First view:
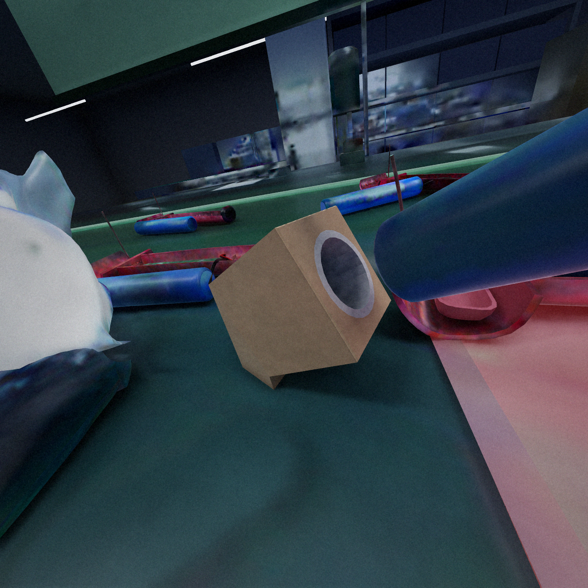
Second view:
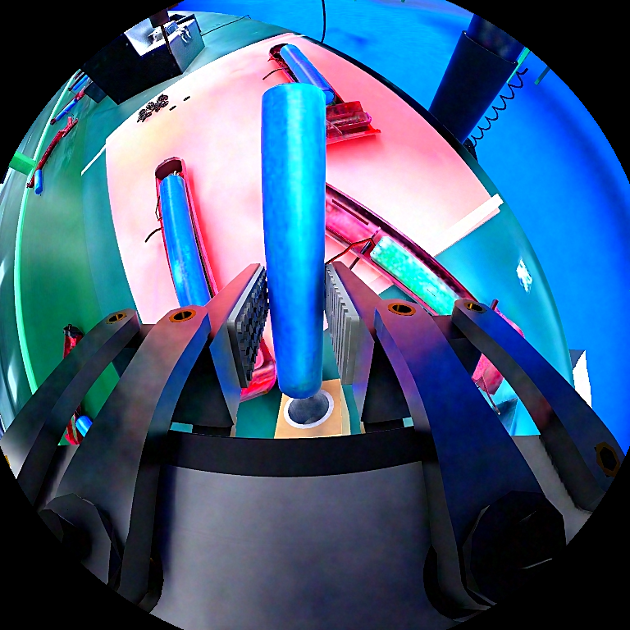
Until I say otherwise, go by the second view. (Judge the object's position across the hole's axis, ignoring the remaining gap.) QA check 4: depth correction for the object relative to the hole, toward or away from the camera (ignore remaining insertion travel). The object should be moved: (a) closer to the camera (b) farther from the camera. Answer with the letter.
a
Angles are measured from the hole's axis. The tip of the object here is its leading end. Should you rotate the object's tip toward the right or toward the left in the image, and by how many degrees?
Toward the right, 13.4°
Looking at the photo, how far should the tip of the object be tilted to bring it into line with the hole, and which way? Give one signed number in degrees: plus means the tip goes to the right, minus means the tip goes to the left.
13.4°
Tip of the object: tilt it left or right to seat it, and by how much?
Right by 13.4°
